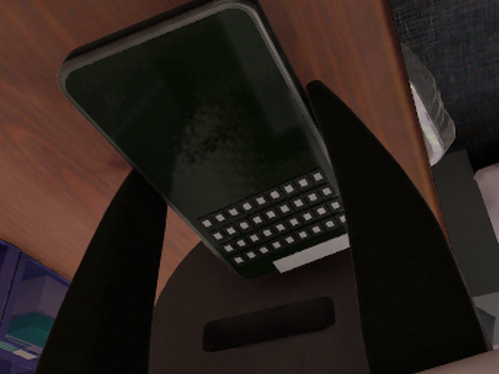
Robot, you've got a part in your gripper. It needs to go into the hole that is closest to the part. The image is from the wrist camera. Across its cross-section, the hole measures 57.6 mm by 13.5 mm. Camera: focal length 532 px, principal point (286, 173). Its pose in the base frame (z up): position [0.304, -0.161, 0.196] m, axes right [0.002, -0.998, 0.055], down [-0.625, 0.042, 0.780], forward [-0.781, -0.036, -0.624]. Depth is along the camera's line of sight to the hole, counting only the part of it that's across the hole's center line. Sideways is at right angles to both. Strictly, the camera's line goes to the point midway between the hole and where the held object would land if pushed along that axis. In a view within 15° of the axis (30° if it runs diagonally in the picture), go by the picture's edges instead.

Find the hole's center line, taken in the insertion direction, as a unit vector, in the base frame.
[-0.92, -0.38, 0.00]
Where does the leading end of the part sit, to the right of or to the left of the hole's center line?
right
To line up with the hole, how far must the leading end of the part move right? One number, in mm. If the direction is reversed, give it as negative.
-31
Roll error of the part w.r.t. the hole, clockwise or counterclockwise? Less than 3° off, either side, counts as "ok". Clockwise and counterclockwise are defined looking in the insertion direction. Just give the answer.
counterclockwise
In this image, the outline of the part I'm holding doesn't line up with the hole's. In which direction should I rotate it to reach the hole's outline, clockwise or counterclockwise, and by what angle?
Clockwise, 6°.
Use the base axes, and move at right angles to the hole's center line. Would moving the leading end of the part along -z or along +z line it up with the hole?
+z
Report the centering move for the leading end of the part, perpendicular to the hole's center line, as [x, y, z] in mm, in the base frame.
[-10.1, 24.4, 16.3]
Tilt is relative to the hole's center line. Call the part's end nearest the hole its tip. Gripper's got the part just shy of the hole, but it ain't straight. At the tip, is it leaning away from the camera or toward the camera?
Toward
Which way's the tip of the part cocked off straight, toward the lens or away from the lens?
Toward
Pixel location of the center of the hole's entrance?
(266, 324)
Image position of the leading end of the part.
(308, 252)
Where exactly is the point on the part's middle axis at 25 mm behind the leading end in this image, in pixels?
(277, 211)
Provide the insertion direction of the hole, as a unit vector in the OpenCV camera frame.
[0.38, 0.56, 0.74]
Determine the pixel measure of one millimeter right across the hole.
2.6
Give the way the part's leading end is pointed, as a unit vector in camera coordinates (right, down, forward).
[0.46, 0.67, 0.58]
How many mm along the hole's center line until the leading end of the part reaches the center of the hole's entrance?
18 mm
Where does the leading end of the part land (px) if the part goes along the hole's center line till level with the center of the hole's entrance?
(324, 273)
